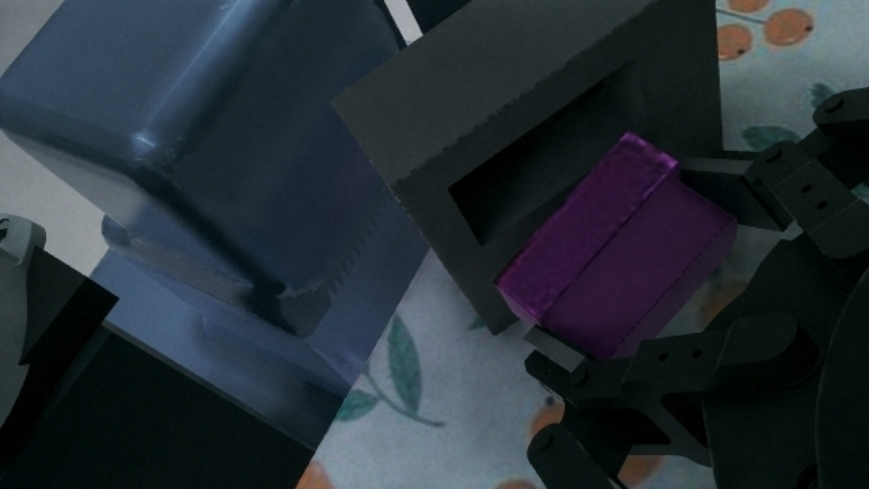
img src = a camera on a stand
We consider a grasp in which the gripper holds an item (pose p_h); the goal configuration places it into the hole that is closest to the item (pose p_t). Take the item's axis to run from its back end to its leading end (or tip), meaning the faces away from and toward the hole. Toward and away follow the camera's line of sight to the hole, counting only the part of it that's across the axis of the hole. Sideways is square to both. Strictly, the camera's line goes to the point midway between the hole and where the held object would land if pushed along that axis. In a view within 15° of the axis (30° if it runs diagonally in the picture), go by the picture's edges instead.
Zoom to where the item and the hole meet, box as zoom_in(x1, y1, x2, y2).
zoom_in(400, 10, 840, 450)
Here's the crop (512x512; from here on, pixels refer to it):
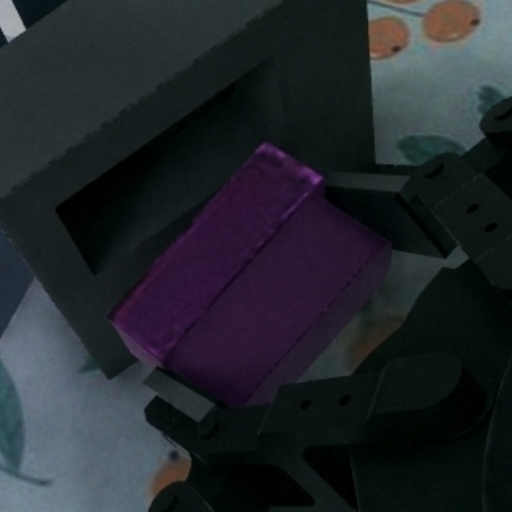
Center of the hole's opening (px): x=178, y=171
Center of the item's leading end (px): x=195, y=250
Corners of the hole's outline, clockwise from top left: x=53, y=208, x=273, y=54, x=288, y=139, x=94, y=276
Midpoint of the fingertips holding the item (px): x=257, y=301
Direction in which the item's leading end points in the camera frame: [-0.67, -0.56, 0.48]
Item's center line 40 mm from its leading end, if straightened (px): x=286, y=353
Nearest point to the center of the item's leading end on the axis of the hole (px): x=202, y=197
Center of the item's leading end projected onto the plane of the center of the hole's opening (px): x=173, y=225
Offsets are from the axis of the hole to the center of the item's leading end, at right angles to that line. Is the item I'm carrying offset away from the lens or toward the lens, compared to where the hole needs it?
It's offset away from the lens.
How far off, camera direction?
18.2 mm too far from the camera.
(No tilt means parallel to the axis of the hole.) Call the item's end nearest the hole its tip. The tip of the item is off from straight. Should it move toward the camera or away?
away
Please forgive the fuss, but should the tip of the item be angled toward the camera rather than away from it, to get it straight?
No
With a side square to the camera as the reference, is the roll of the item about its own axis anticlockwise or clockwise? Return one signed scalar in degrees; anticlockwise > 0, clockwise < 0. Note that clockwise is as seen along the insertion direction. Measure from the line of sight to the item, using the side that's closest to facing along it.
-14
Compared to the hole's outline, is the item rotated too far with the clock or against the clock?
against
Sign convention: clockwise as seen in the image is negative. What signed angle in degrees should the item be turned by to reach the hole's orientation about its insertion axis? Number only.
-3
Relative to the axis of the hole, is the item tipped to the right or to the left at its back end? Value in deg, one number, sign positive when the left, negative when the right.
-11
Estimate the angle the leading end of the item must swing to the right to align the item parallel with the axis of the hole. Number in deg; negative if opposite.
11
